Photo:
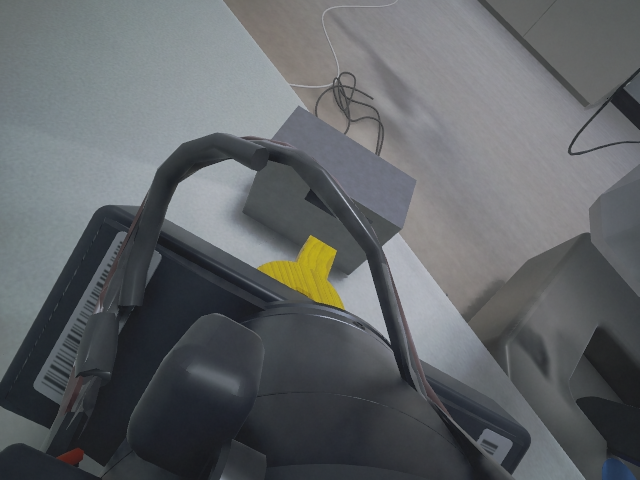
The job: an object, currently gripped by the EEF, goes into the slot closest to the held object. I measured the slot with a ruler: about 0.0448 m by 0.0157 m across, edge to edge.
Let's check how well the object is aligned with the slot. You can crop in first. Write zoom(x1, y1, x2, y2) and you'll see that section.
zoom(230, 180, 440, 390)
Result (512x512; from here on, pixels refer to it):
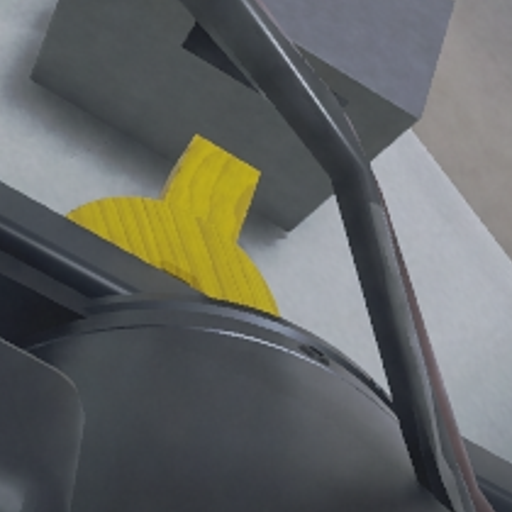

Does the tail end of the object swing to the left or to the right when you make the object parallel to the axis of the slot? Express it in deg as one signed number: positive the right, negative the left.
-2

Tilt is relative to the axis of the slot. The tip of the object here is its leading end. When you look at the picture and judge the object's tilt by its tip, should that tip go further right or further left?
The tip should go further right.

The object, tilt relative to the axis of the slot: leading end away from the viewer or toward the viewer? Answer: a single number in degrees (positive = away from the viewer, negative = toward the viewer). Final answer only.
15

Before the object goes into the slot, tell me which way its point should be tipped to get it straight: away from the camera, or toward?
Toward

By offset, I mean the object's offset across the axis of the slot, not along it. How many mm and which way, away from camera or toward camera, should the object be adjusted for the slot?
2.3 mm toward the camera.

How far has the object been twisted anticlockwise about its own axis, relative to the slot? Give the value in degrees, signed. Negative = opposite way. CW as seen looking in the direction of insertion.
0

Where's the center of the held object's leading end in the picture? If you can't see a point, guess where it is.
(215, 171)

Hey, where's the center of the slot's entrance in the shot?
(263, 73)

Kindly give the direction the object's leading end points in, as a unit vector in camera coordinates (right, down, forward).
[0.25, -0.57, 0.78]

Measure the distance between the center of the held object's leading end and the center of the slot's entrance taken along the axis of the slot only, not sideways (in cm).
3.35 cm

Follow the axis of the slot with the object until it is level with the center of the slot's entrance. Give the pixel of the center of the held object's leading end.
(259, 78)
